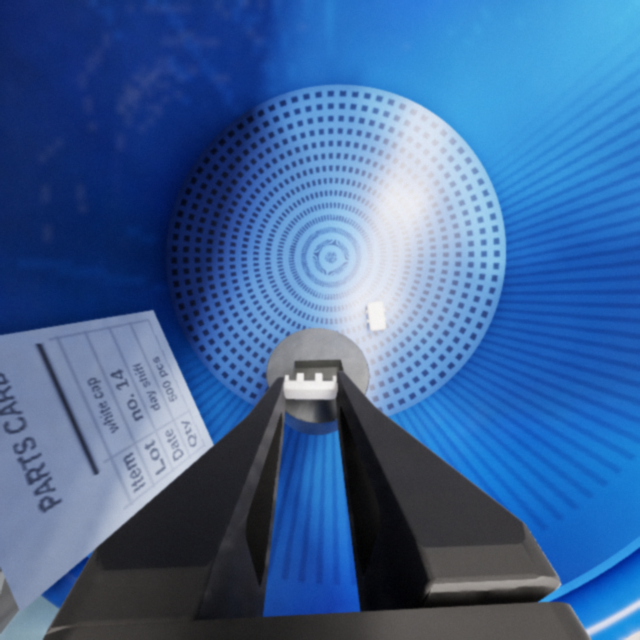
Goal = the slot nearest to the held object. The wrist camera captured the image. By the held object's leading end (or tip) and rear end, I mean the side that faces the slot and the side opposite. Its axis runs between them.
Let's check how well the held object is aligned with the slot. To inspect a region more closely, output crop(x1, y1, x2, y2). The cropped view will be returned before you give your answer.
crop(210, 330, 380, 500)
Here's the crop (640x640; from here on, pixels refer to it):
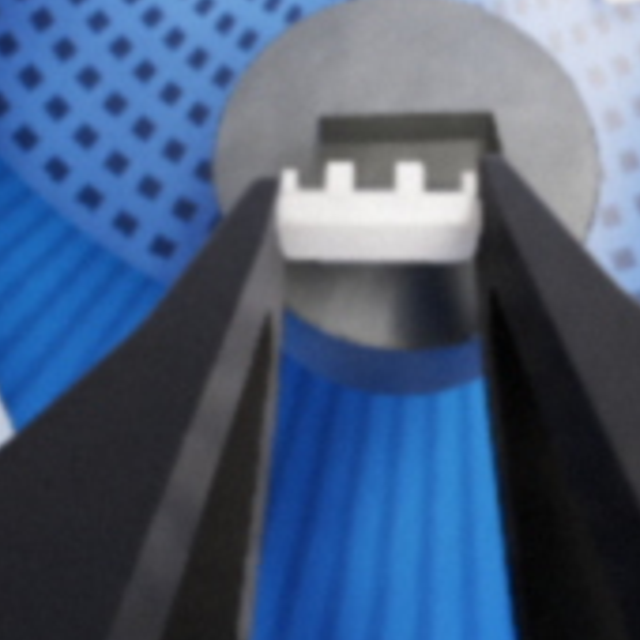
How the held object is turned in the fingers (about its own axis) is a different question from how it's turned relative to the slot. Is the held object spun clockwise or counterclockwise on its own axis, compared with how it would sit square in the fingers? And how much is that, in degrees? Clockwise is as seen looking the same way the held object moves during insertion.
clockwise, 1.3°
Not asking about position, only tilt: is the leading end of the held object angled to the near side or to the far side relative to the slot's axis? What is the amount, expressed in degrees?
far side, 1.2°
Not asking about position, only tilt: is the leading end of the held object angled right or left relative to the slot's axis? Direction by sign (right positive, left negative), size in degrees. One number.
0.8
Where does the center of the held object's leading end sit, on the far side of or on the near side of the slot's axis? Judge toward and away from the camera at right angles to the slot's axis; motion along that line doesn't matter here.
near side
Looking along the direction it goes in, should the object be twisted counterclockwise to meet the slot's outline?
Yes.
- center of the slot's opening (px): [407, 146]
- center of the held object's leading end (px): [378, 238]
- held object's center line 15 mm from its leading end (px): [378, 190]
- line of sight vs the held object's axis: 20.3°
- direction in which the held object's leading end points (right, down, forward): [-0.03, 0.60, 0.80]
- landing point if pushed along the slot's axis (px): [376, 266]
